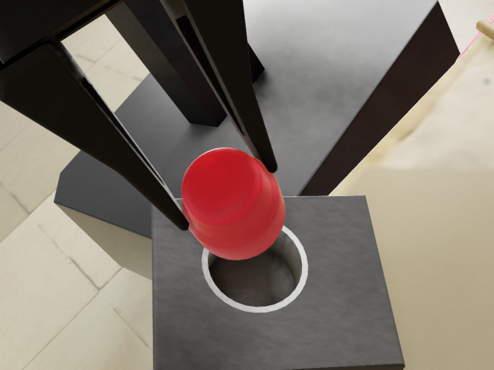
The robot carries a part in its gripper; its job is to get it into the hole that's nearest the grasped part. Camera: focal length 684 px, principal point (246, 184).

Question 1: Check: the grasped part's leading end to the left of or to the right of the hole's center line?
Left

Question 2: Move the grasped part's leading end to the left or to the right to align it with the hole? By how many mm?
9 mm right

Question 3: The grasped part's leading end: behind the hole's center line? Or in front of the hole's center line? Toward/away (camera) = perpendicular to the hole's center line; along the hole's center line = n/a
Behind

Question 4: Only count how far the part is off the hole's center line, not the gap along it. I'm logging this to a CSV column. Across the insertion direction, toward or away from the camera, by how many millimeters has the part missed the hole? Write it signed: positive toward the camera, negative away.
-8

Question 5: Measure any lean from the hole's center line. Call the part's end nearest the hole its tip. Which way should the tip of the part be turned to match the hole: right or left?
Left

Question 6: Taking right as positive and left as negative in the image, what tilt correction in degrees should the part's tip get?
-13°

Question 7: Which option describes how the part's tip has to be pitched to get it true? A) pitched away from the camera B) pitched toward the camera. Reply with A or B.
B

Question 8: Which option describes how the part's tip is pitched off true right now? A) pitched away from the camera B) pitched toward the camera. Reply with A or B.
A

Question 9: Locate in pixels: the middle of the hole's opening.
(255, 262)

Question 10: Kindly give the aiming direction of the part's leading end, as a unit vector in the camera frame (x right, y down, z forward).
[0.18, 0.36, 0.92]

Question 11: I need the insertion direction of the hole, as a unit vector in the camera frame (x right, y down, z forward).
[-0.10, 0.59, 0.80]

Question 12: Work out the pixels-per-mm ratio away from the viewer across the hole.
2.4
